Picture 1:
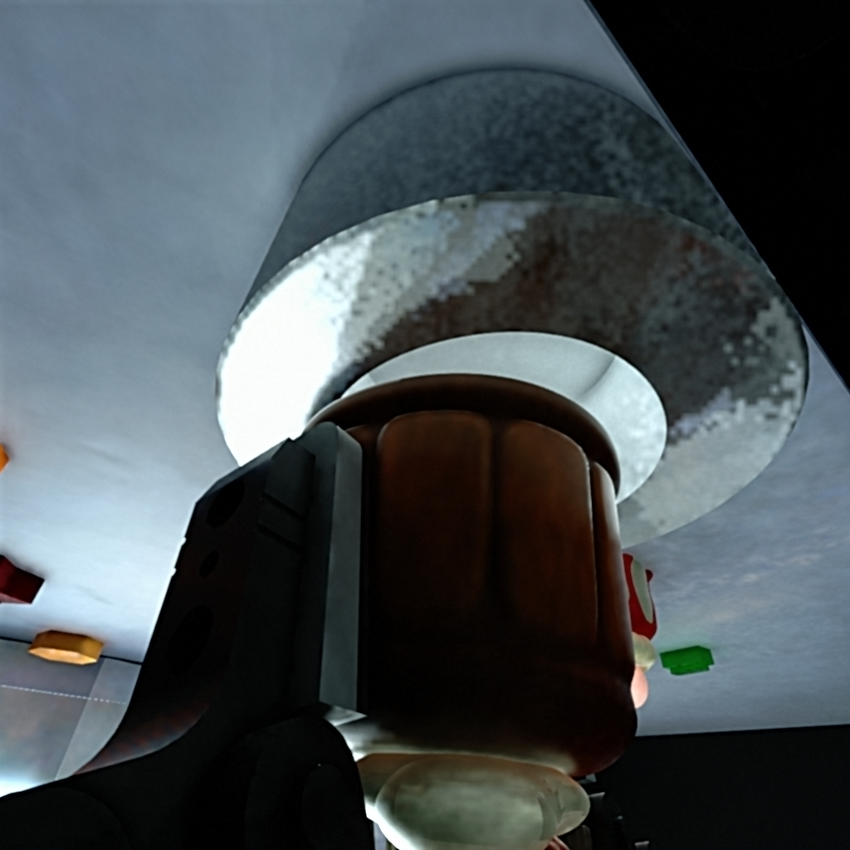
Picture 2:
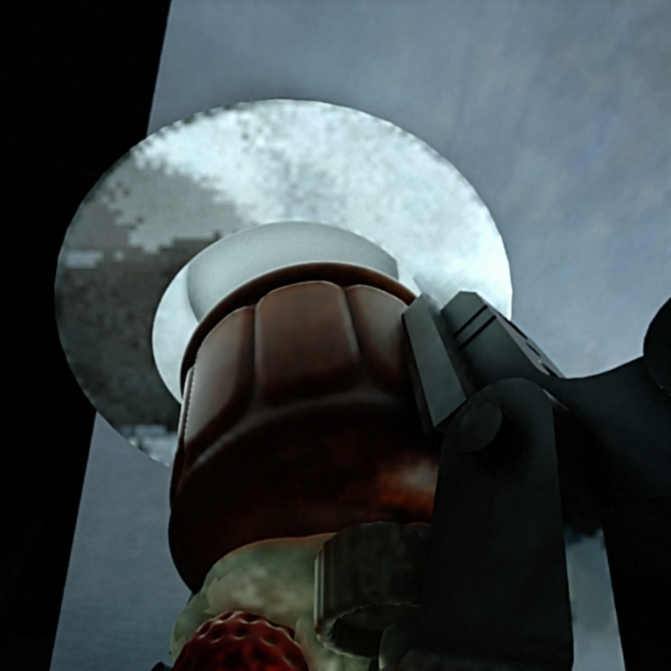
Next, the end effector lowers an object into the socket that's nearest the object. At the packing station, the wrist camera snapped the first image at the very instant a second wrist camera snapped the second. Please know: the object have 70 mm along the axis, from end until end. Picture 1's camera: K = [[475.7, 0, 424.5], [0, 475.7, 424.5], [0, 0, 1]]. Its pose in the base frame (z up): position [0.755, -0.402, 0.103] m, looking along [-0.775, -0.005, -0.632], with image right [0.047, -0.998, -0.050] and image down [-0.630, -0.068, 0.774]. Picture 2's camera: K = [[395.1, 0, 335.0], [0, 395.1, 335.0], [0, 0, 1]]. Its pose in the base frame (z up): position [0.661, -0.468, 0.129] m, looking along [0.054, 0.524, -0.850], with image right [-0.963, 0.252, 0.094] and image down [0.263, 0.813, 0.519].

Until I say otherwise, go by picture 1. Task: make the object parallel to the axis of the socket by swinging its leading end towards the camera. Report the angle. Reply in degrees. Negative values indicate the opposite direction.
-2

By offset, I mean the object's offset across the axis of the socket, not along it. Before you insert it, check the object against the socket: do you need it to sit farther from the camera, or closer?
Closer

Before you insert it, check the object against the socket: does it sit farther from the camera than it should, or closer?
Farther

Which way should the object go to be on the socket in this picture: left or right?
right
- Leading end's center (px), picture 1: (455, 477)
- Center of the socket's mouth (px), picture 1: (491, 462)
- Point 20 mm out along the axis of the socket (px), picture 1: (495, 556)
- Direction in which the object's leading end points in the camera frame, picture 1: [0.07, -0.79, 0.61]
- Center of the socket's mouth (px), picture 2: (296, 354)
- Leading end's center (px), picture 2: (318, 377)
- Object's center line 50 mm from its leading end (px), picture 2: (350, 593)
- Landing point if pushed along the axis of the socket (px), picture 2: (317, 372)
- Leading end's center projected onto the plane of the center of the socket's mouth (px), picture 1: (455, 468)
